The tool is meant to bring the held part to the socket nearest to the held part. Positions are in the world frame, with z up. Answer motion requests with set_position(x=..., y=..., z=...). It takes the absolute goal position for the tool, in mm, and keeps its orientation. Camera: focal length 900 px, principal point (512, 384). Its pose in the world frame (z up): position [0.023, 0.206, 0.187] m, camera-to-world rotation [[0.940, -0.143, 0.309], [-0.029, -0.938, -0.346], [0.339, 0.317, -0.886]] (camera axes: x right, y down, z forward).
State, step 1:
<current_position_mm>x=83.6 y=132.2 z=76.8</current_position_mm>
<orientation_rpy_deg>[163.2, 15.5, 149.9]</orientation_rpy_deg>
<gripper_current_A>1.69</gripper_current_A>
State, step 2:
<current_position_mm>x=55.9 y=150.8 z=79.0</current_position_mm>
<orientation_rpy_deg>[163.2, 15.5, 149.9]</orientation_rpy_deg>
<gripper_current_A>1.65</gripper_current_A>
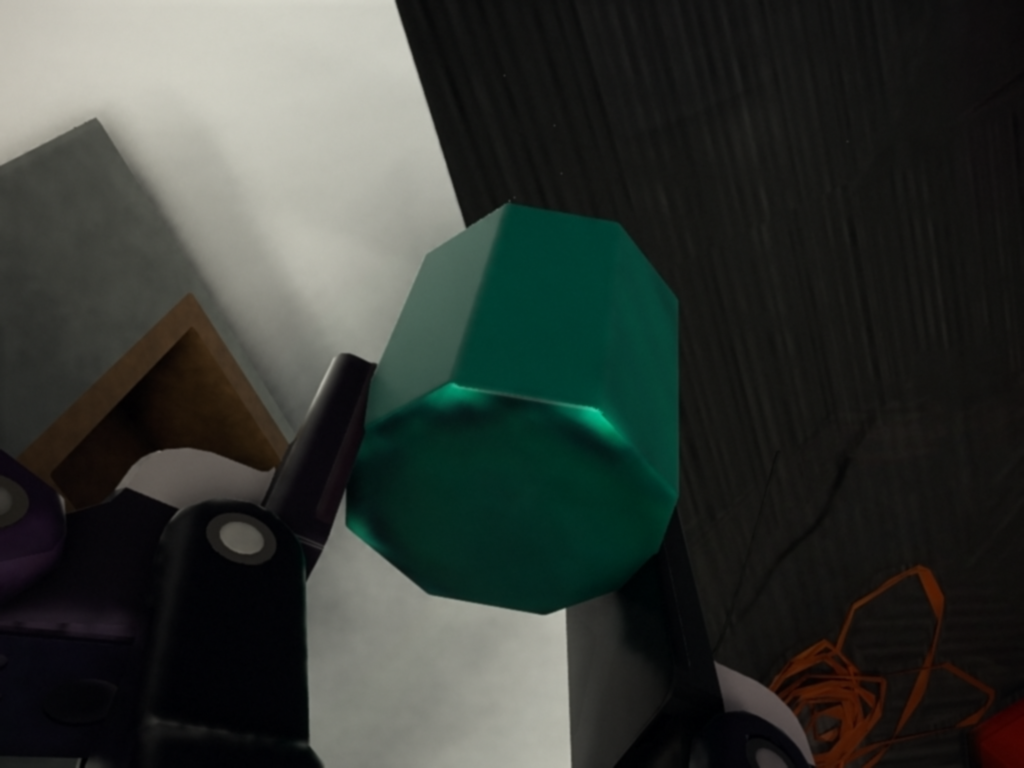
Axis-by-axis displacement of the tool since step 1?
x=-27.7 y=18.6 z=2.2
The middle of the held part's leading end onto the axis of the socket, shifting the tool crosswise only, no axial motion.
set_position(x=55.2, y=154.3, z=77.8)
